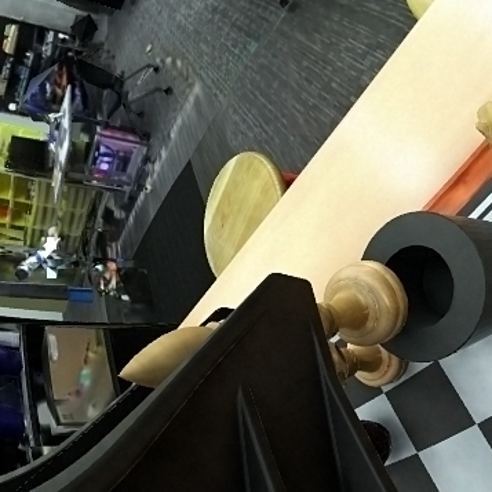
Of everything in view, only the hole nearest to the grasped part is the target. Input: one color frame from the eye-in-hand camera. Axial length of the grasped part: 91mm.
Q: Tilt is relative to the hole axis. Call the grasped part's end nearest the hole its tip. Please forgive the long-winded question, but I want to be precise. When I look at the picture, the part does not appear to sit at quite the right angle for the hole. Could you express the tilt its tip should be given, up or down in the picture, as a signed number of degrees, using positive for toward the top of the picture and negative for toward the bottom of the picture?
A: -9°

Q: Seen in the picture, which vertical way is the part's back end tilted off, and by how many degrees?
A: Down, 9°

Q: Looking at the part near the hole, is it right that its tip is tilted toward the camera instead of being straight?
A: No

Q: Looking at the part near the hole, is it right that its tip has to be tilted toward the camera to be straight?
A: Yes

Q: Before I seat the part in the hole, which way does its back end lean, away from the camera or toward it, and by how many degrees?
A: Toward the camera, by 3 degrees.

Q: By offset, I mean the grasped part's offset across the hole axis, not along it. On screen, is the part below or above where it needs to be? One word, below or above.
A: below

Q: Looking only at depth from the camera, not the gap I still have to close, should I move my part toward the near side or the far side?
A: Toward the near side.

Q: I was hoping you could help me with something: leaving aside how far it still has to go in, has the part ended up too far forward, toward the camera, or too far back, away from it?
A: back

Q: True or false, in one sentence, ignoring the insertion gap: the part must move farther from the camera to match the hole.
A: False, it must not move farther from the camera.
